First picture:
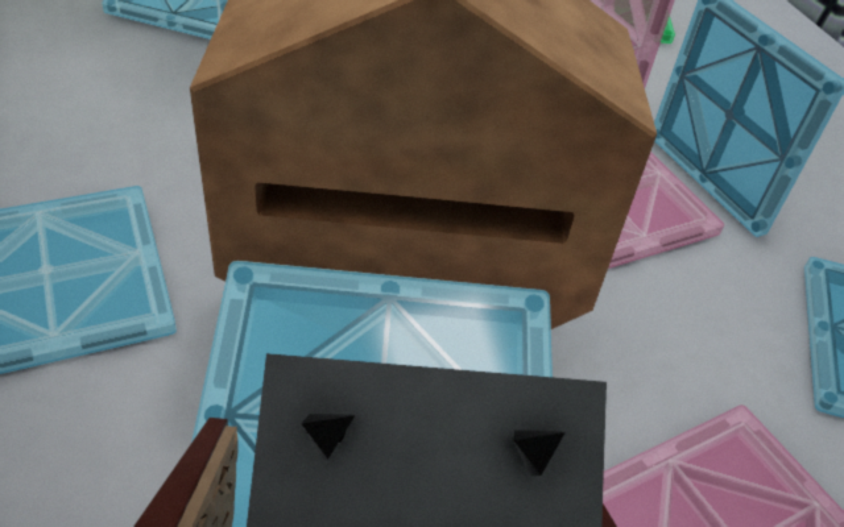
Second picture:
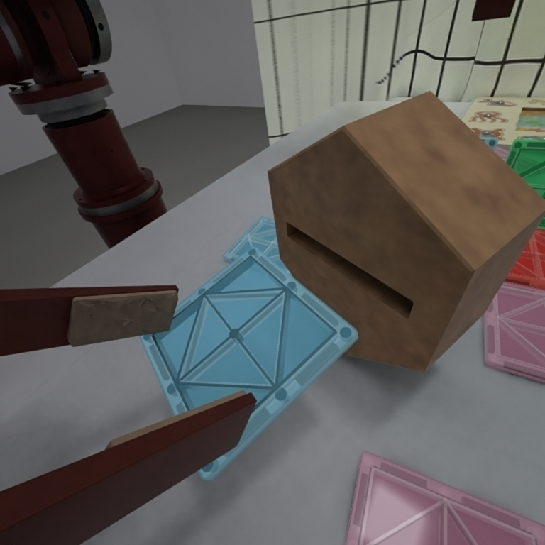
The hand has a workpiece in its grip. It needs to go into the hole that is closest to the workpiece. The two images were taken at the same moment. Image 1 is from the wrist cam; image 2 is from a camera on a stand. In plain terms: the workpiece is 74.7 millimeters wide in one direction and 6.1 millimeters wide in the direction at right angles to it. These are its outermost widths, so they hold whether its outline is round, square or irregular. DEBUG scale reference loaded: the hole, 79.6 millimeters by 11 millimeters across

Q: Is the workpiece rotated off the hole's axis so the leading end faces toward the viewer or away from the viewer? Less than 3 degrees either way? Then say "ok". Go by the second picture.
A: Toward
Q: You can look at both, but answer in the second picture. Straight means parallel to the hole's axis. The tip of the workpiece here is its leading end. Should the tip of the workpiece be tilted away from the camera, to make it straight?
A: Yes
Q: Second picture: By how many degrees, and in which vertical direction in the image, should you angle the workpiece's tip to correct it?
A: 8° down
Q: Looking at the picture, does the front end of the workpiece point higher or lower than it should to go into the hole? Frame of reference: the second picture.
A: higher
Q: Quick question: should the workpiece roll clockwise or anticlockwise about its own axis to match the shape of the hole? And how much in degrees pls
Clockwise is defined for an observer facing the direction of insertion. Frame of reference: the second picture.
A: Anticlockwise, 1 degree
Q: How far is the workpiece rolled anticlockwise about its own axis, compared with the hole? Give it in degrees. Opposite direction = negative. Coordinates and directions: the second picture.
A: -1
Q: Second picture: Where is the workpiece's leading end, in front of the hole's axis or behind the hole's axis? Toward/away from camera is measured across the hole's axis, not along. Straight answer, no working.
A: Behind
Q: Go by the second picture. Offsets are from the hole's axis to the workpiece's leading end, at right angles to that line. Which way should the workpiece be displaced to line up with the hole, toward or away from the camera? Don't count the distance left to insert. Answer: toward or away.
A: toward
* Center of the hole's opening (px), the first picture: (414, 213)
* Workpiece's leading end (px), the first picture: (390, 280)
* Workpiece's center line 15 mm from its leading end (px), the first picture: (385, 337)
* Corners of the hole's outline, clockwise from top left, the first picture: (254, 181), (575, 212), (566, 244), (257, 215)
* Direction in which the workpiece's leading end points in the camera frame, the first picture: [0.06, -0.85, 0.53]
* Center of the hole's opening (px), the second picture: (337, 262)
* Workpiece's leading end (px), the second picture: (298, 283)
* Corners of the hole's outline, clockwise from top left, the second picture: (285, 221), (414, 302), (408, 319), (287, 237)
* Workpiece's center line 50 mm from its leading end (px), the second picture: (214, 355)
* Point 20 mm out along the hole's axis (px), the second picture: (305, 282)
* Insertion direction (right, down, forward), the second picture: [0.81, -0.47, 0.35]
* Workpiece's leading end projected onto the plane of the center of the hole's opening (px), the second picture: (330, 262)
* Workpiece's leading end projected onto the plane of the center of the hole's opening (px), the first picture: (396, 220)
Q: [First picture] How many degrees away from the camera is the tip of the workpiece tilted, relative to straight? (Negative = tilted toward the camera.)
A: -13°
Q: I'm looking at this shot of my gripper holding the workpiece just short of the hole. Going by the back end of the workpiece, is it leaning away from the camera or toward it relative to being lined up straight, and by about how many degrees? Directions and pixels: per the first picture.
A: Away from the camera, 13°
